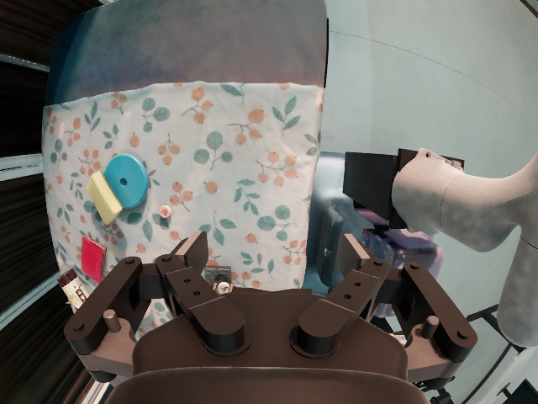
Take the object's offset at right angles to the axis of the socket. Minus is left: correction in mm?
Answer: -11.0 mm
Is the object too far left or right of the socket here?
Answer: right
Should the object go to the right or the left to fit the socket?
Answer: It should go to the left.
